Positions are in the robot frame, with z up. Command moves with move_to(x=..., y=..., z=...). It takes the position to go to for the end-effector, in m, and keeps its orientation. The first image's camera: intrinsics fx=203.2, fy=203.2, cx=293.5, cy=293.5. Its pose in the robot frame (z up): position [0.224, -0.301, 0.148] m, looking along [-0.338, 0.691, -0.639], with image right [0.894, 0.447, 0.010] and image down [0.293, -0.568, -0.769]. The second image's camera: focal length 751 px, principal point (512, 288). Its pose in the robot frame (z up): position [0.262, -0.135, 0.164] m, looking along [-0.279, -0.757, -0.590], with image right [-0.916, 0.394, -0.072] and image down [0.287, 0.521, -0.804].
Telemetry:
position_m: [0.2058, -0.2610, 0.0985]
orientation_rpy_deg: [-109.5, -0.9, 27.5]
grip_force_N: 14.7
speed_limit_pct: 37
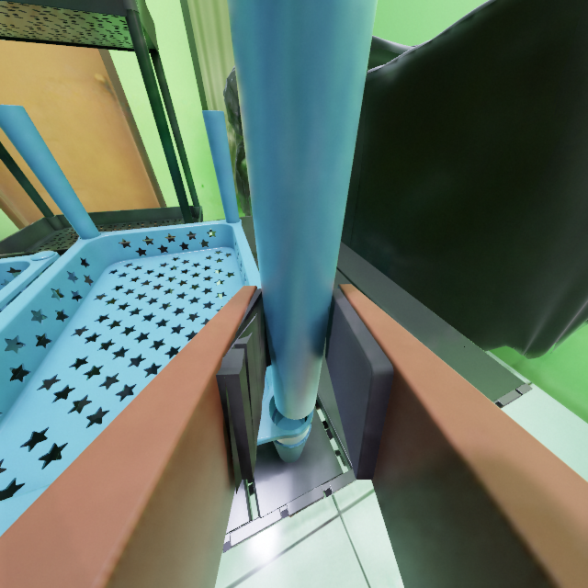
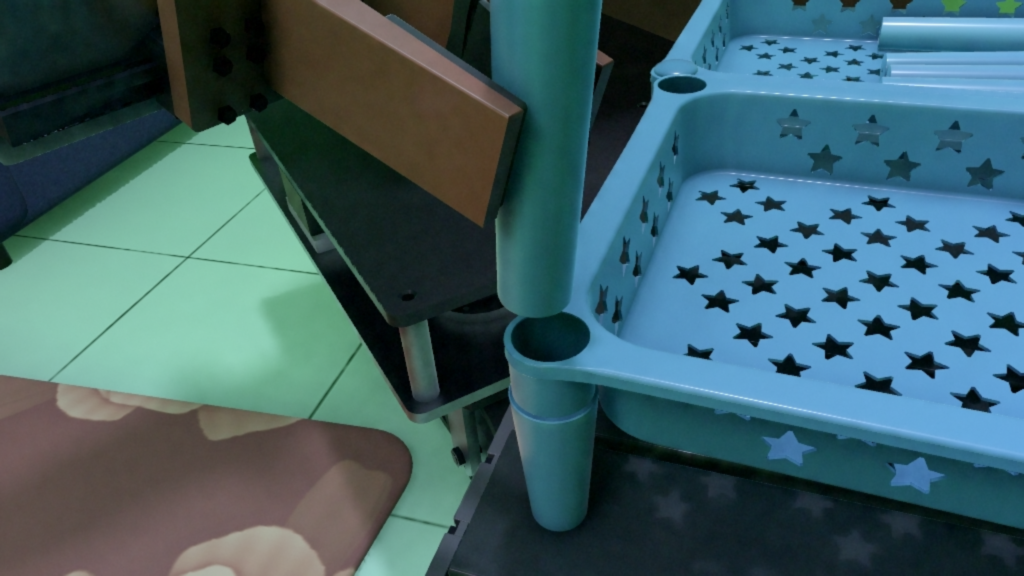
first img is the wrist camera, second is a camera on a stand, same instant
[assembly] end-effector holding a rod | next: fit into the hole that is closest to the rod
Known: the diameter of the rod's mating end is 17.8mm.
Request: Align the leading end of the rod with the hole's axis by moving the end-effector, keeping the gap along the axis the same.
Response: move_to(x=0.2026, y=-0.2604, z=0.0985)
